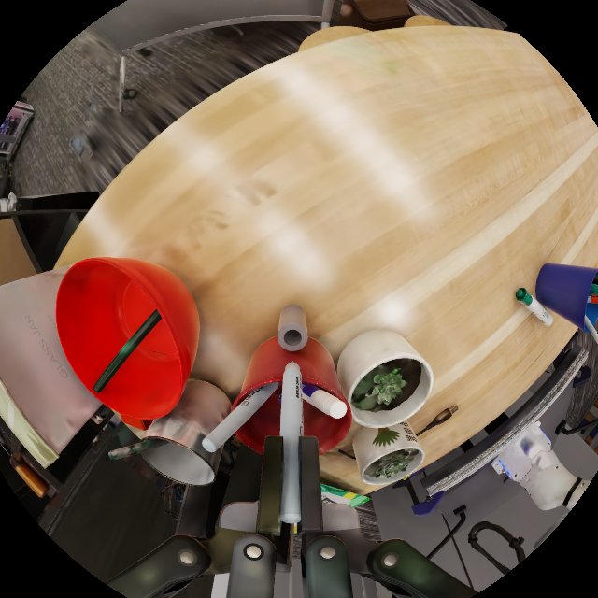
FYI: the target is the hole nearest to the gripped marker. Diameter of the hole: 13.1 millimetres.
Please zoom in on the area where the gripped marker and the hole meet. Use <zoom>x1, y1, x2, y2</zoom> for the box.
<zoom>260, 310, 360, 410</zoom>
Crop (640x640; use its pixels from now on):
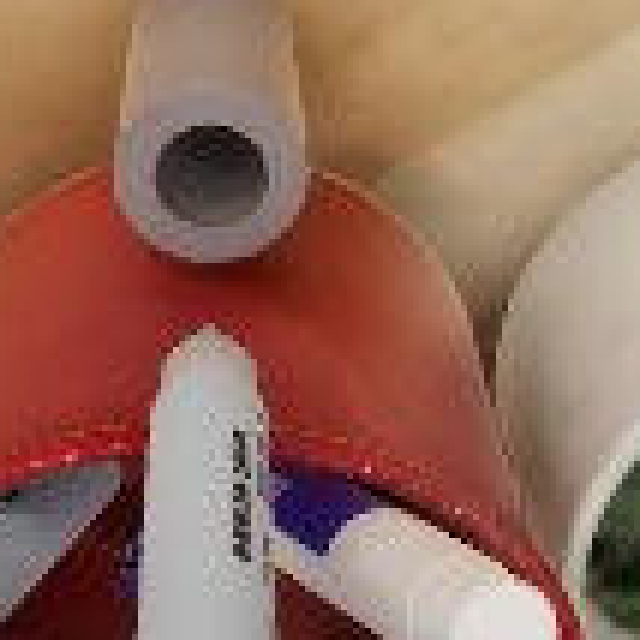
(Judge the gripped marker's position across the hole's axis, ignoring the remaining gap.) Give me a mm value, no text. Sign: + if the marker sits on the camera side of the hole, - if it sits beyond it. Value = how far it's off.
-4.1
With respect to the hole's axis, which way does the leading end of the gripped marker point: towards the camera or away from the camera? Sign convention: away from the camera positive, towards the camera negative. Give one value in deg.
-2
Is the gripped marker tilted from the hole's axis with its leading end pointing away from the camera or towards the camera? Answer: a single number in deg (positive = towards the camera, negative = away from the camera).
2
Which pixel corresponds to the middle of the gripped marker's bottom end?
(210, 328)
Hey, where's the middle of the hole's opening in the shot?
(210, 177)
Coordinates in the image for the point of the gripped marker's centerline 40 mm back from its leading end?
(206, 607)
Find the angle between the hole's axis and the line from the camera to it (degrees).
25°
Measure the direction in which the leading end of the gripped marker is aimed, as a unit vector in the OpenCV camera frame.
[-0.02, -0.31, 0.95]
